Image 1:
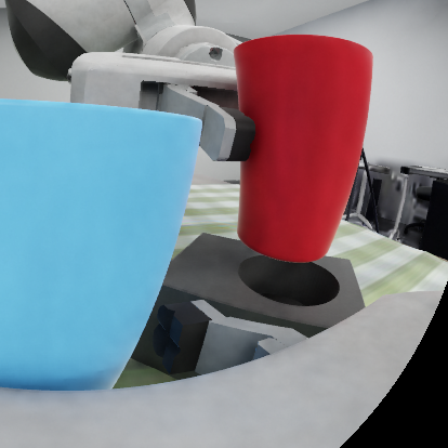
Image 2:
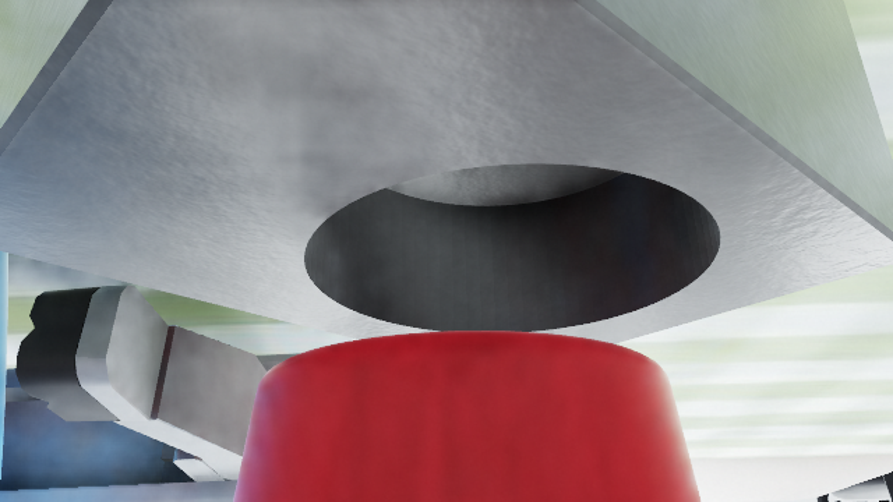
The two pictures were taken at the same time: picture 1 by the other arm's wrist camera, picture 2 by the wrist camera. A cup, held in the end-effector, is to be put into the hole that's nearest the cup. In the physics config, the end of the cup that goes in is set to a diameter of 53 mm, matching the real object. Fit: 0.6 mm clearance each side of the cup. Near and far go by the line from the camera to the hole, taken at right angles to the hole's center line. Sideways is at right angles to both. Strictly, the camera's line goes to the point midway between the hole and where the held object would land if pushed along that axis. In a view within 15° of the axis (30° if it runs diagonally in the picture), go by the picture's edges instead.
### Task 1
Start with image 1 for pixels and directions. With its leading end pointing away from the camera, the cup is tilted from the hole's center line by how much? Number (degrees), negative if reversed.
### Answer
2
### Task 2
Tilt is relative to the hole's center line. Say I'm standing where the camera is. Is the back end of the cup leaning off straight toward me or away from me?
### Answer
Toward
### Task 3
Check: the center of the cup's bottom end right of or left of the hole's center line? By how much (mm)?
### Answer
8.4 mm left
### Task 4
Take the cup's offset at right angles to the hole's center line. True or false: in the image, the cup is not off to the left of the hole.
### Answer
False
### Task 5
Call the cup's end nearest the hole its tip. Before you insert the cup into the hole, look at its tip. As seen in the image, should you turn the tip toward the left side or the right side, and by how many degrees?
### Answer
The right side, 2 degrees
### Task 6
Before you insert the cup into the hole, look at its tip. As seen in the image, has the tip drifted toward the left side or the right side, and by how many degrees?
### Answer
The left side, 2 degrees
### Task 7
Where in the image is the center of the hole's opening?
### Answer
[289, 276]
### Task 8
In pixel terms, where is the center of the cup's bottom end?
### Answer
[282, 241]
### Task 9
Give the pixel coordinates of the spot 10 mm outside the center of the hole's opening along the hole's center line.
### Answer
[295, 256]
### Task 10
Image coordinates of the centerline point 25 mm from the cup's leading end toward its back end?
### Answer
[294, 187]
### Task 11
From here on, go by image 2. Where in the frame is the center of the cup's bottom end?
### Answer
[462, 379]
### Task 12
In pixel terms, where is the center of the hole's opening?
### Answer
[508, 269]
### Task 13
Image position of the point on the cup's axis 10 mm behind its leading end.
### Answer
[464, 466]
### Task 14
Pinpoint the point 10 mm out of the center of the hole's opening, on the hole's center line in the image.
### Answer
[513, 340]
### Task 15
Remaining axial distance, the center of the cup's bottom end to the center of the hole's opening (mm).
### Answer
16.4 mm
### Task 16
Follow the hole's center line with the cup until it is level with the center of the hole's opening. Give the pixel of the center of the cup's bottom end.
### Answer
[458, 253]
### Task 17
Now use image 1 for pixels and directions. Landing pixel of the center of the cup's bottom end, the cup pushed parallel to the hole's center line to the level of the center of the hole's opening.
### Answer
[273, 274]
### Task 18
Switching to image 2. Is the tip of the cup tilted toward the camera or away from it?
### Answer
toward
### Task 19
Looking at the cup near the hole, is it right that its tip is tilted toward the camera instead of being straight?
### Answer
Yes
